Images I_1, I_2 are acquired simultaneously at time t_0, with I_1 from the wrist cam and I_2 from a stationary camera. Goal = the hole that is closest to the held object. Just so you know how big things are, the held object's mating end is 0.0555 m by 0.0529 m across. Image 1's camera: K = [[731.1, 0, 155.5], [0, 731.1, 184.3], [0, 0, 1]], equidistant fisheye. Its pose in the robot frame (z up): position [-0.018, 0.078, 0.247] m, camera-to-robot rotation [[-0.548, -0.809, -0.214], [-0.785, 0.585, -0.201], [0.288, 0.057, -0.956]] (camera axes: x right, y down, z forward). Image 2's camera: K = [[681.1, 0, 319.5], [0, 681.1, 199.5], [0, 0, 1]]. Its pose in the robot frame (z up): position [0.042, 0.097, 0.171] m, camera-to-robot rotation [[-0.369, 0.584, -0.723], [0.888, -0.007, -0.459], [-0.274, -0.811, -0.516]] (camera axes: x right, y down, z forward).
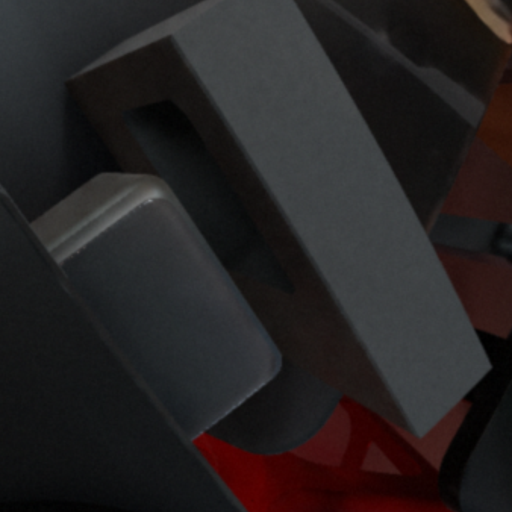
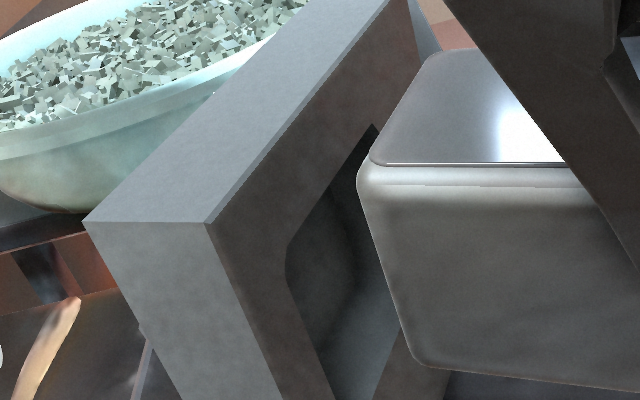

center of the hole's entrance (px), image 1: (202, 197)
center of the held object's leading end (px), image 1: (193, 259)
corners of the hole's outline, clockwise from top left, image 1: (115, 109), (175, 99), (307, 303), (220, 266)
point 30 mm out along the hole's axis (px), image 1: (108, 268)
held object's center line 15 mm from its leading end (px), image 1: (143, 298)
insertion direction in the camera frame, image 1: [0.79, -0.59, 0.20]
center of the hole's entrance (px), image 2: (364, 271)
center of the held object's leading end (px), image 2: (416, 203)
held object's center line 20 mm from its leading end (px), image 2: (509, 201)
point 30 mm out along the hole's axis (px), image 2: (494, 277)
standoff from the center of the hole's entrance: 14 mm
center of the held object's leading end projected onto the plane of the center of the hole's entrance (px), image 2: (358, 203)
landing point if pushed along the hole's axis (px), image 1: (238, 224)
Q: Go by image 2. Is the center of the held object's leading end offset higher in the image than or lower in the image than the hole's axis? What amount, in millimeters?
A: 16 mm higher
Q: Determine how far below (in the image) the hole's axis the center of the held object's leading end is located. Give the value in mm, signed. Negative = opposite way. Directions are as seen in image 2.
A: -16
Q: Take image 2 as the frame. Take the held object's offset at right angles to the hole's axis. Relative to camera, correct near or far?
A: Far
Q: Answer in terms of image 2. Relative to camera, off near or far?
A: Near
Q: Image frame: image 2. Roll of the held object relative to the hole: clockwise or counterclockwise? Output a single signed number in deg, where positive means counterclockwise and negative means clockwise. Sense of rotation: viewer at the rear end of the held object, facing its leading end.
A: 1
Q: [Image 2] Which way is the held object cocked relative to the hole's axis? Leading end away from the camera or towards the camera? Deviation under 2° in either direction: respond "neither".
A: neither
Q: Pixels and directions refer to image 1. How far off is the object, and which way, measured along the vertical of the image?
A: 11 mm toward the bottom
